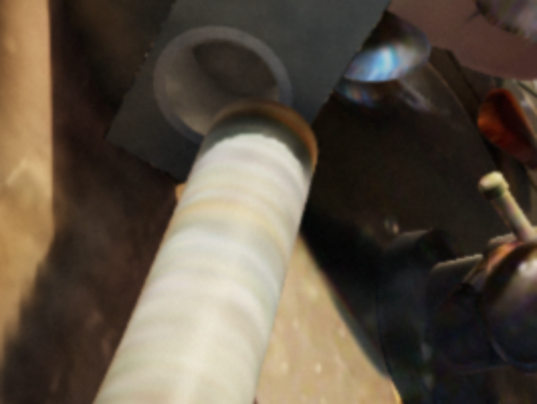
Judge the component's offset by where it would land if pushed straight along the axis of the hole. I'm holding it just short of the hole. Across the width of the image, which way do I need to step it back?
To the left.
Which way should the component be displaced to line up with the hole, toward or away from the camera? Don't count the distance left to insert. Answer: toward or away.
toward
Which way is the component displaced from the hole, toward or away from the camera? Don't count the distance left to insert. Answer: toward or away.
away
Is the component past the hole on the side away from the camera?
Yes
